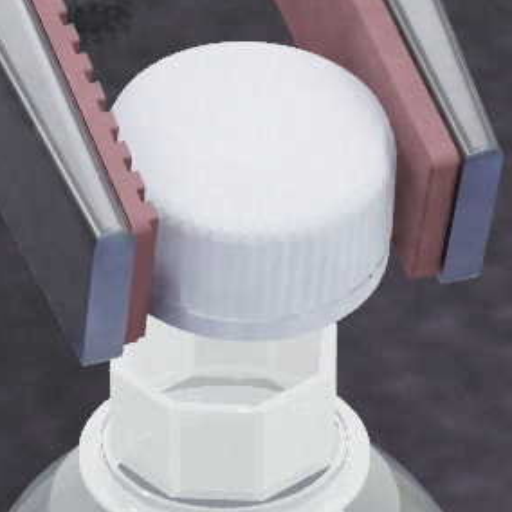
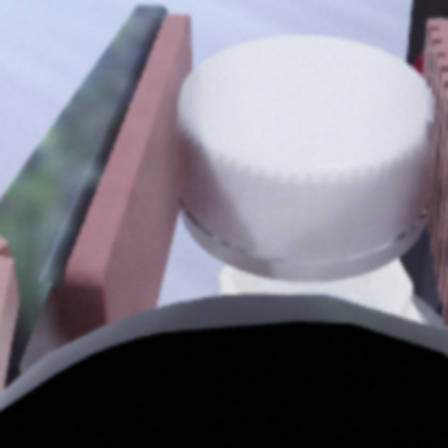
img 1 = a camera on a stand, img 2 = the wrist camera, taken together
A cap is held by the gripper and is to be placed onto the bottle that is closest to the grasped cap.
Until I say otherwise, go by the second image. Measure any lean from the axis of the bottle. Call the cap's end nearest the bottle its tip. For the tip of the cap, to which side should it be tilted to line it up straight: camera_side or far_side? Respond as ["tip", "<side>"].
["tip", "far_side"]

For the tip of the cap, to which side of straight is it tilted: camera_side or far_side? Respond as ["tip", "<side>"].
["tip", "camera_side"]

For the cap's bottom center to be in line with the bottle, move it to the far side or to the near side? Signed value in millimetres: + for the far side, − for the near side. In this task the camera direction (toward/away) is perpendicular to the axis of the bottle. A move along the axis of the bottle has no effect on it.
-2

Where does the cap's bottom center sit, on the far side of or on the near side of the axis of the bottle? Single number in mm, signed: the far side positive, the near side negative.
2

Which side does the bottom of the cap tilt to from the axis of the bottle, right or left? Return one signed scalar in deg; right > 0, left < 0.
-1

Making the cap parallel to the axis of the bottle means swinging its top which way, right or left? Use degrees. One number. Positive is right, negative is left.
-1
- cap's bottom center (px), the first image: [243, 239]
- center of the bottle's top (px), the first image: [223, 346]
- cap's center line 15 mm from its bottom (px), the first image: [250, 132]
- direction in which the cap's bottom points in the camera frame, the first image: [-0.02, 0.71, 0.71]
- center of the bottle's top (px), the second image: [315, 280]
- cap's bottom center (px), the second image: [302, 197]
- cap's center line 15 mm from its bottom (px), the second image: [305, 93]
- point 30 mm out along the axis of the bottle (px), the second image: [318, 112]
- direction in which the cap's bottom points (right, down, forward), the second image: [0.02, 0.83, 0.56]
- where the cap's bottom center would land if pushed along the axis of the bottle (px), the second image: [302, 270]
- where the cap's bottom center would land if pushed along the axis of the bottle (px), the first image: [243, 351]
